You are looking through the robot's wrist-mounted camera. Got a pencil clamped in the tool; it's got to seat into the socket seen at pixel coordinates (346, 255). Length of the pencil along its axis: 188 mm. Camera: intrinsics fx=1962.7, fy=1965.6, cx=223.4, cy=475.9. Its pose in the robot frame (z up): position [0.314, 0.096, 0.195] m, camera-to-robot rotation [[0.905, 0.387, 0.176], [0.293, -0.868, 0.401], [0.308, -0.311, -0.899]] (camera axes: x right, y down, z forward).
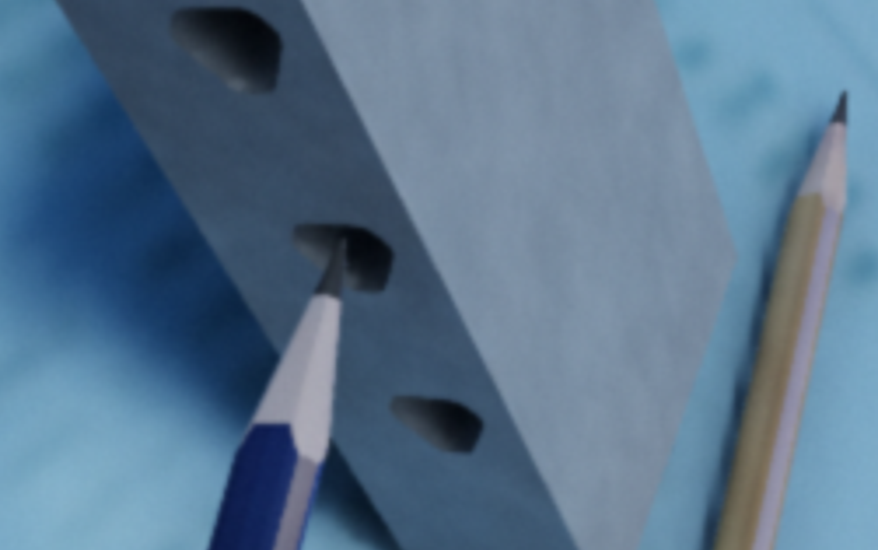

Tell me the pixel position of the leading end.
(343, 239)
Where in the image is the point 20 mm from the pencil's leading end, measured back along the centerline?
(284, 459)
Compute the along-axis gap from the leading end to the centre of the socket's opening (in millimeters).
4 mm
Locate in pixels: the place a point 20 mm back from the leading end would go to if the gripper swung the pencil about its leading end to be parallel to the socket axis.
(250, 445)
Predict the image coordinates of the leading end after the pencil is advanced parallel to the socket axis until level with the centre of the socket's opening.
(362, 198)
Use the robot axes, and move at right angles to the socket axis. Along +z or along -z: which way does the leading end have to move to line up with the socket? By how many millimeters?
-z, 9 mm
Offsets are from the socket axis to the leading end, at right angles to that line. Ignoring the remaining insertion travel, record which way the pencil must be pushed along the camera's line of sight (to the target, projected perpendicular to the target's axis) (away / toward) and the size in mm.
Away, 9 mm
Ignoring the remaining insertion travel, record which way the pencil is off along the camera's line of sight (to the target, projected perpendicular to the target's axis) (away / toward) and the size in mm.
Toward, 9 mm
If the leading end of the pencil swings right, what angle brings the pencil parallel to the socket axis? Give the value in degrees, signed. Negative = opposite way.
8
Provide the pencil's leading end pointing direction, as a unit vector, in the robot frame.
[-0.04, 1.00, -0.01]
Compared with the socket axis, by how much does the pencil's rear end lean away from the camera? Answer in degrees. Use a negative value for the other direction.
1
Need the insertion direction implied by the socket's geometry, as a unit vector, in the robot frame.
[0.10, 1.00, 0.00]
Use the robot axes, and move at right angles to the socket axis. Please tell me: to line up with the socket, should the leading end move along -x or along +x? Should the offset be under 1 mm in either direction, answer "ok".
+x
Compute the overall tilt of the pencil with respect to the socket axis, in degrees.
8°
